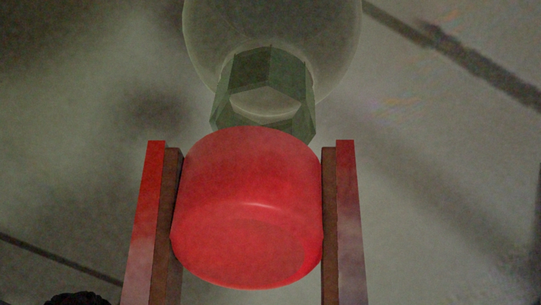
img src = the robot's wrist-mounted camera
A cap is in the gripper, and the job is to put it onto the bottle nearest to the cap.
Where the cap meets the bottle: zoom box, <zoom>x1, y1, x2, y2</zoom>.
<zoom>100, 5, 400, 305</zoom>
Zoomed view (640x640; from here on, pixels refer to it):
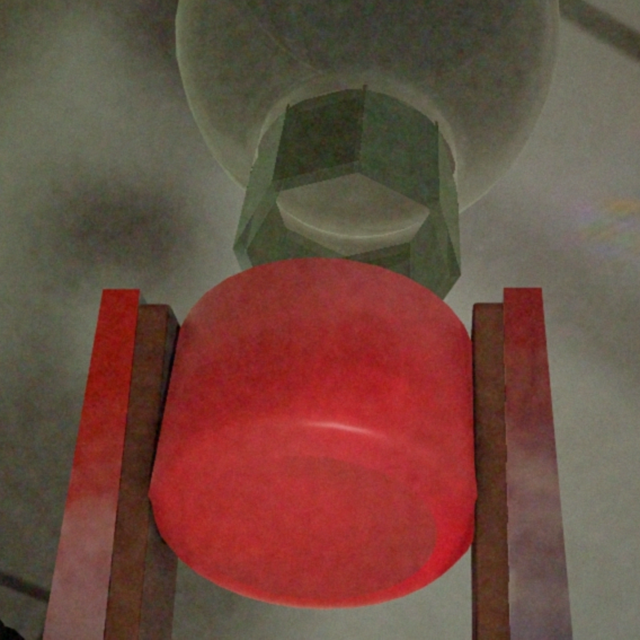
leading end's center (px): [326, 352]
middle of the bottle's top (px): [347, 261]
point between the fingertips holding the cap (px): [326, 329]
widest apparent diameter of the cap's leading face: 285 px
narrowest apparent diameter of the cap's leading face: 192 px
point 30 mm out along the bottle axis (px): [331, 430]
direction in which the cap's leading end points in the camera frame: [0.04, -0.72, 0.69]
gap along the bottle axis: 13.5 mm
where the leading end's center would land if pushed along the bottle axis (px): [334, 282]

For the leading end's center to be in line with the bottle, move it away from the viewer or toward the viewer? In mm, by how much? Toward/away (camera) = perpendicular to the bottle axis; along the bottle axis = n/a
toward, 3.0 mm

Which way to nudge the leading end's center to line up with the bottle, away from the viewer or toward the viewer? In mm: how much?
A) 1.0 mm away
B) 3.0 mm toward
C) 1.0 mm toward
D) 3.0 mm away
B

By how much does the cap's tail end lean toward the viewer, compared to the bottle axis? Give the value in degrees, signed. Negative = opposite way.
-12
